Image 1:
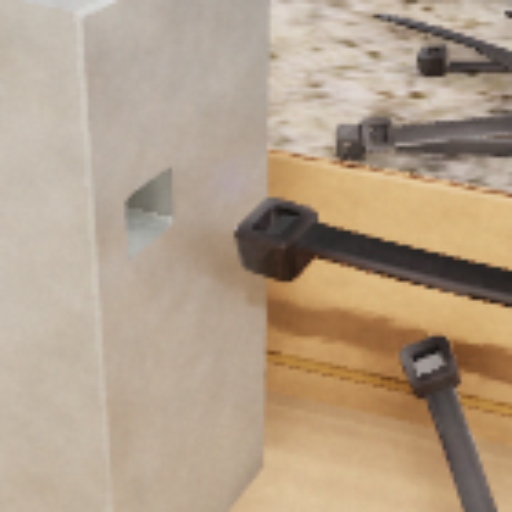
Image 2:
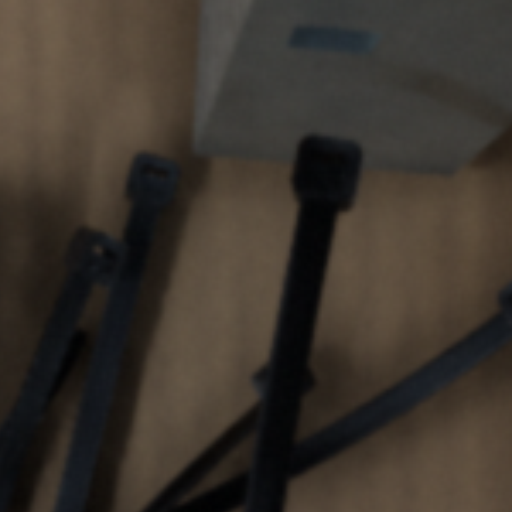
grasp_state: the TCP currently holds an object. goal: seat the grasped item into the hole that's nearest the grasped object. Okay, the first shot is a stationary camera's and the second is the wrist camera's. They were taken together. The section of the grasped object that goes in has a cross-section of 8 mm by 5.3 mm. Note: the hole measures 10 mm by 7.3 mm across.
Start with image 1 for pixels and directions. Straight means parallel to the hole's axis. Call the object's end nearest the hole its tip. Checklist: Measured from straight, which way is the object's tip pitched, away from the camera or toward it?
The tip is pitched 4° away from the camera.
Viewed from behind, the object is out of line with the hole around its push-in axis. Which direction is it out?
Counterclockwise
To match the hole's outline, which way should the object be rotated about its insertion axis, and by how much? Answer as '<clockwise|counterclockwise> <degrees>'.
clockwise 14
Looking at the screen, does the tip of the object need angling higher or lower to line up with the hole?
Higher
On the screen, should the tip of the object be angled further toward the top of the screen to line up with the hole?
Yes
